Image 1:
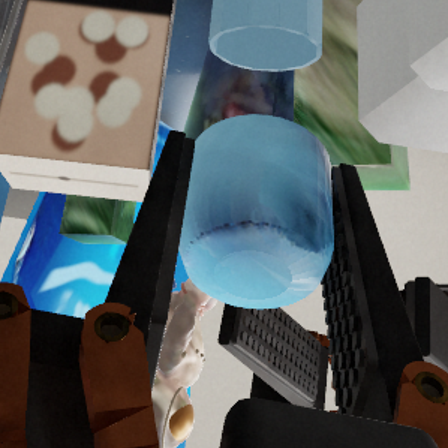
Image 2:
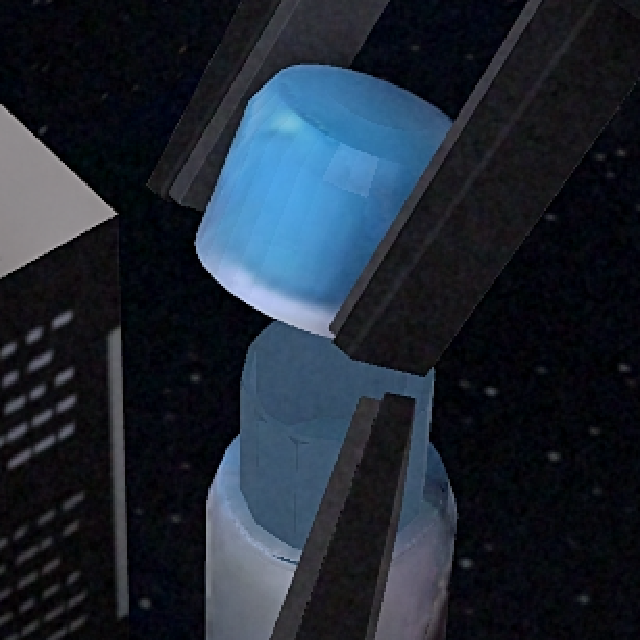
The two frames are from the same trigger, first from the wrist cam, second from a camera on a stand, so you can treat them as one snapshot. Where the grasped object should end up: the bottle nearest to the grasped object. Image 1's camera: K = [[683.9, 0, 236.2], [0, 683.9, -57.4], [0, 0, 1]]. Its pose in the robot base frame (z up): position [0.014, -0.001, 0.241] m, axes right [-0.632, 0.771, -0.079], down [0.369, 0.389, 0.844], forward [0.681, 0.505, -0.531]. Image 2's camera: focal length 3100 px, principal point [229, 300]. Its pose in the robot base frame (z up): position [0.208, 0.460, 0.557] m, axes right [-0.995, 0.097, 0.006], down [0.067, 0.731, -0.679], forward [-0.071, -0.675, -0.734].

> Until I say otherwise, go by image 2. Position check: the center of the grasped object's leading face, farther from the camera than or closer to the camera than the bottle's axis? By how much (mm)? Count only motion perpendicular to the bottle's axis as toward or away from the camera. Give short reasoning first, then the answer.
Image 2: leading end at [308, 278], bottle at [337, 374]
Image 1: leading end at [259, 166], bottle at [265, 50]
Let g be the gap along the axis, d the offset away from image 2's camera, and s the offset to the right in image 2
s ≈ -5.5 mm
In image 2 it looks 15.2 mm out along the axis: 0.66 g + 0.75 d + 0.01 s = 15.2
In image 1 it looks 31.5 mm out along the axis: 0.92 g - 0.3 d - 0.26 s = 31.5
Solving: g = 30.6 mm, d = -6.5 mm
=> closer, 6.5 mm

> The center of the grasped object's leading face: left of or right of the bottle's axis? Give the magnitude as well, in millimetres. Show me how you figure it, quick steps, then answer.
Leading end at [308, 278], bottle at [337, 374]
Gap along the axis ≈ 30.6 mm
Pushed straight on, it lands at [303, 402]
Its miss has a component of 32.8 px left
Scale that way ≈ 5.92 px/mm
Offset = 32.8 / 5.92 = 5.5 mm
=> left, 5.5 mm

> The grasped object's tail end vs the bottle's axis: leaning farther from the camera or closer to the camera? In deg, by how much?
farther, 22 degrees

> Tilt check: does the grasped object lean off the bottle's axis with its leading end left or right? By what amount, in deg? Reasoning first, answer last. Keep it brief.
Leading end at [308, 278]
30 mm back along its center line: [373, 115]
If it were straight, that would be at [313, 144]
The difference has a component of 59.0 px right
At about 6.44 px/mm, that's 59.0 / 6.44 = 9.2 mm
Its tail end leans asin(9.2 / 30) = 18° that way, so its leading end points left
=> left, 18 degrees
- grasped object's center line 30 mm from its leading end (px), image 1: [253, 266]
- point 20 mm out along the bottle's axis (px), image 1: [261, 118]
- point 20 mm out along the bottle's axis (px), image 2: [341, 294]
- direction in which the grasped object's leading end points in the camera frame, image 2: [-0.33, 0.85, 0.42]
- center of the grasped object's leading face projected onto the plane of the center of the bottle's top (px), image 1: [265, 61]
